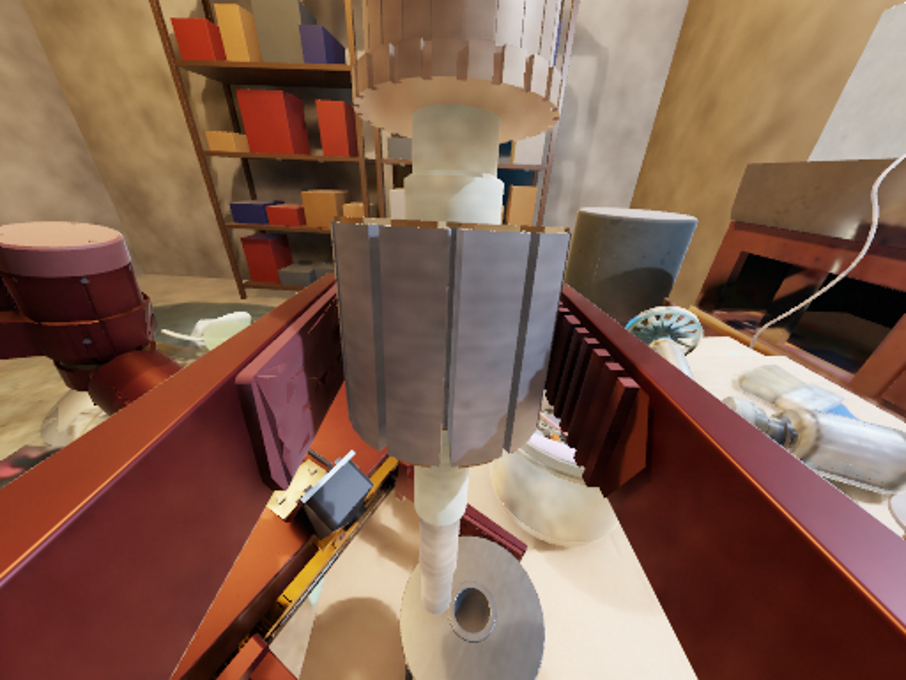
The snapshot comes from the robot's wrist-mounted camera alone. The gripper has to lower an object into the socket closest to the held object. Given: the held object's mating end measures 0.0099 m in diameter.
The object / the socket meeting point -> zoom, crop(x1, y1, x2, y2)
crop(330, 490, 520, 680)
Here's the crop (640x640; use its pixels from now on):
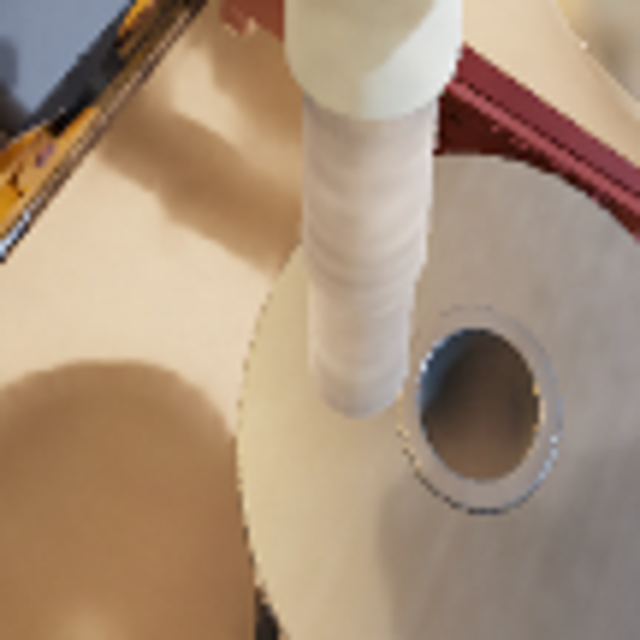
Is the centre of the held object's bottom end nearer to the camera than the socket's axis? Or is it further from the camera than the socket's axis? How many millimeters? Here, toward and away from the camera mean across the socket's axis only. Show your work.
Leading end at (358, 366), socket at (478, 400)
Gap along the axis ≈ 19.2 mm
Pushed straight in, it lands at (356, 449)
Its miss has a component of 68.2 px nearer to the camera
Scale that way ≈ 11.24 px/mm
Offset = 68.2 / 11.24 = 6.1 mm
Answer: nearer, 6.1 mm
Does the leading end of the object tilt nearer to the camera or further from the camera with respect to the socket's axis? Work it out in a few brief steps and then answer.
If it were straight, the object would be seen about 21° from end-on
It's seen about 29° from end-on
Its upper end leans 29 - 21 = 8° further from the camera, so its leading end points nearer to the camera
Answer: nearer
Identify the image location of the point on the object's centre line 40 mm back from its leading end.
(370, 80)
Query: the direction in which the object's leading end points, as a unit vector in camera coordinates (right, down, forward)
[-0.05, 0.93, 0.36]
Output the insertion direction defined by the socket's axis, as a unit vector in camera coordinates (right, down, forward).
[-0.04, 0.88, 0.48]
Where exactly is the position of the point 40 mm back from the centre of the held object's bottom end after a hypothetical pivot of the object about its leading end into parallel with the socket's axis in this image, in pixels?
(364, 137)
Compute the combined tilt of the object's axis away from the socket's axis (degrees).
7°
